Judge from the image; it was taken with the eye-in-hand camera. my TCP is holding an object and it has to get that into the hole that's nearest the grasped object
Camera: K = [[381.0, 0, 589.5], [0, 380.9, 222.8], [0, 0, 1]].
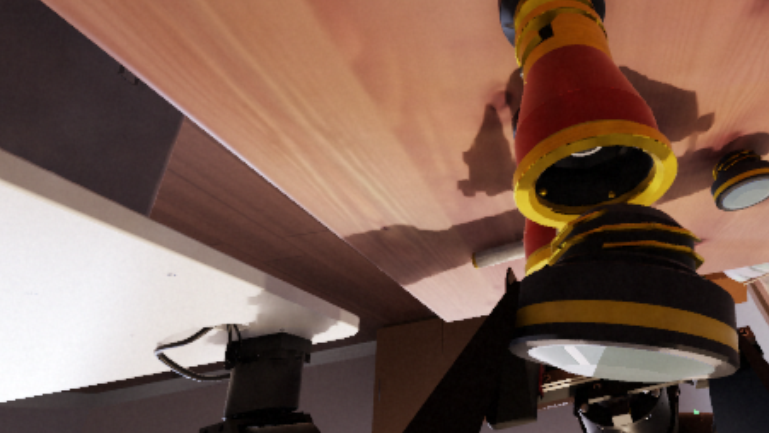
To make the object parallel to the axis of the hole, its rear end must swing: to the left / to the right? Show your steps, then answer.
Leading end at [627, 228]
30 mm back along its center line: [620, 341]
If it were straight, that would be at [657, 339]
The difference has a component of 36.3 px to the left
At about 4.22 px/mm, that's 36.3 / 4.22 = 8.6 mm
Its rear end leans asin(8.6 / 30) = 17° that way, so its leading end points to the right
Final answer: Right

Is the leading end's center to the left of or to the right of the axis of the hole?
Right

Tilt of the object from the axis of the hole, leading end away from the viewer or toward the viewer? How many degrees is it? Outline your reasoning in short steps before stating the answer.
If it were straight, the object would be seen about 66° from end-on
It's seen about 63° from end-on
Its rear end leans 66 - 63 = 3° toward the viewer, so its leading end points away from the viewer
Final answer: 3° away

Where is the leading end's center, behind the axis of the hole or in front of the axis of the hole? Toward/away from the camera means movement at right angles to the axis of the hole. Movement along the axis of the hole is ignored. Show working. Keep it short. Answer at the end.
Leading end at [627, 228], hole at [597, 189]
Gap along the axis ≈ 21.8 mm
Pushed straight in, it lands at [609, 163]
Its miss has a component of 22.0 px toward the viewer
Scale that way ≈ 1.72 px/mm
Offset = 22.0 / 1.72 = 12.8 mm
Final answer: In front
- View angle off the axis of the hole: 59°
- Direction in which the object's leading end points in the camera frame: [0.10, -0.88, 0.46]
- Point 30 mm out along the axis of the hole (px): [618, 275]
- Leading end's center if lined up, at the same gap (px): [612, 250]
